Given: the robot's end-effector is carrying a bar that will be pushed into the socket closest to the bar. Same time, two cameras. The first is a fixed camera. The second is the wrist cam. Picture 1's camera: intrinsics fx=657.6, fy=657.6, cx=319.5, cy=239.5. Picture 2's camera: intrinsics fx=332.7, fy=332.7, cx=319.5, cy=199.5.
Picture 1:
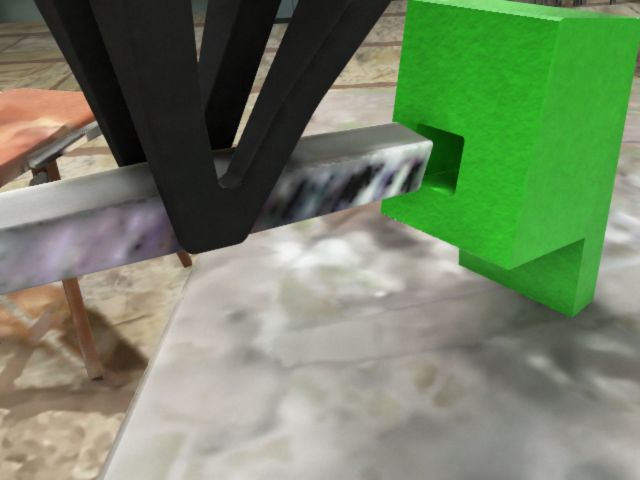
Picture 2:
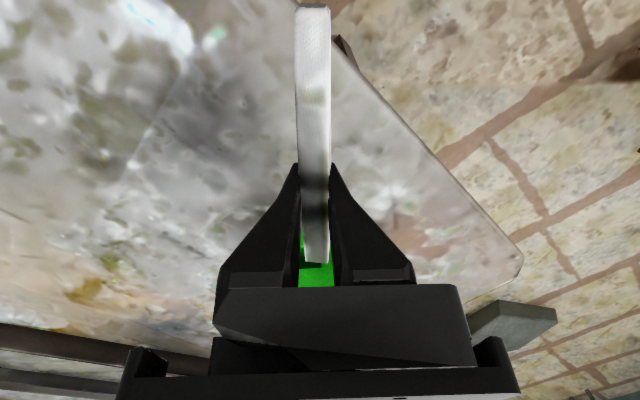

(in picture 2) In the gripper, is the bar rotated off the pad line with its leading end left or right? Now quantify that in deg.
Right, 1 deg
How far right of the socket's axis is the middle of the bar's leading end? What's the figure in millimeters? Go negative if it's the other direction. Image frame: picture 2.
+6
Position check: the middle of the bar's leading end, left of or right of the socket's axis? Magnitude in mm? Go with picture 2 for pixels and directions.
Right, 6 mm
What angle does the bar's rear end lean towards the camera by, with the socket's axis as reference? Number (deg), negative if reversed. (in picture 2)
-1
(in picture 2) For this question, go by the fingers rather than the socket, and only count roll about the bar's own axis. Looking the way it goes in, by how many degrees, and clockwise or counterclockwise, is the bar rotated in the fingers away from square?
It's rotated 8° clockwise away from square.
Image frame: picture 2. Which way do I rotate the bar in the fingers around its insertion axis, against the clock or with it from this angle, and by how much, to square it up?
Against the clock, 8°
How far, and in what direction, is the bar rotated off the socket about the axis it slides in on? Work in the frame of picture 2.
9 degrees clockwise
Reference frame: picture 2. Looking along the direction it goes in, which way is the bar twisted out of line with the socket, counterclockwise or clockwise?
It's twisted 9° clockwise out of line.
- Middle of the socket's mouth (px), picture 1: [435, 159]
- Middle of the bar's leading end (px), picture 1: [409, 155]
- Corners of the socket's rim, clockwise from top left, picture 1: [417, 122], [465, 137], [454, 197], [409, 180]
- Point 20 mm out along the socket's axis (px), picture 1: [387, 169]
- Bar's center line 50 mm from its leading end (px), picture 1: [268, 186]
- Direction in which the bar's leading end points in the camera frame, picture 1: [0.74, -0.22, 0.63]
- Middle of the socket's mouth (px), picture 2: [309, 256]
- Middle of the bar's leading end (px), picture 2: [317, 252]
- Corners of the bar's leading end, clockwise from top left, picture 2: [308, 241], [330, 243], [328, 264], [305, 262]
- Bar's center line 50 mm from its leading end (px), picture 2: [316, 206]
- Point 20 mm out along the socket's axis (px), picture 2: [308, 241]
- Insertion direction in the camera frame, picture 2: [0.01, 0.61, 0.79]
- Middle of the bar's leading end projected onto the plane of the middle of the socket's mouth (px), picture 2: [317, 256]
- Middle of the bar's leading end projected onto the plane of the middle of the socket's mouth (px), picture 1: [420, 153]
